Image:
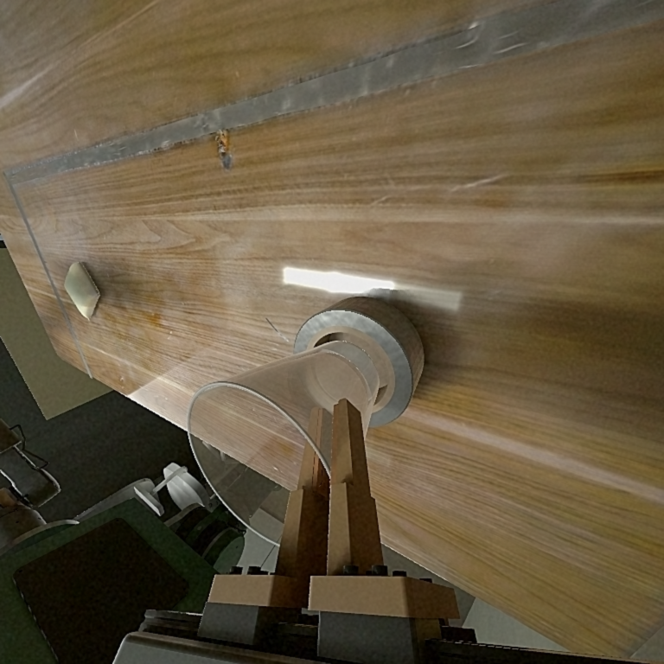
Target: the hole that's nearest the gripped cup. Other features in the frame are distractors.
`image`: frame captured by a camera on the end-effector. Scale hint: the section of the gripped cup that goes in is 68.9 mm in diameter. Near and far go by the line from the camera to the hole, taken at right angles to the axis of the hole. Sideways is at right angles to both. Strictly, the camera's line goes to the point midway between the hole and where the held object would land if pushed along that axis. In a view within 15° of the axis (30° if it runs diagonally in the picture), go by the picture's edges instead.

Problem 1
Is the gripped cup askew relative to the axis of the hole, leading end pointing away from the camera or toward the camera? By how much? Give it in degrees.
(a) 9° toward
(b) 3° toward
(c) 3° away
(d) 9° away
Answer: c

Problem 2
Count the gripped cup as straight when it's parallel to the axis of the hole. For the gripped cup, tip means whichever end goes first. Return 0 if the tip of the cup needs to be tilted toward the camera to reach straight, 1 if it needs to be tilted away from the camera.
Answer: 0
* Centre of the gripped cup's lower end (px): (344, 374)
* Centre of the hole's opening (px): (346, 372)
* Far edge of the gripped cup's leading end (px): (326, 393)
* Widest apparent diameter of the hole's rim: 86 px
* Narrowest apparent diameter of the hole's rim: 66 px
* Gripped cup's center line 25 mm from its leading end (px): (330, 388)
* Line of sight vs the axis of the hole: 39°
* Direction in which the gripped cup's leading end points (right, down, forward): [0.46, -0.30, 0.84]
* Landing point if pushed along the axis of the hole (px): (346, 372)
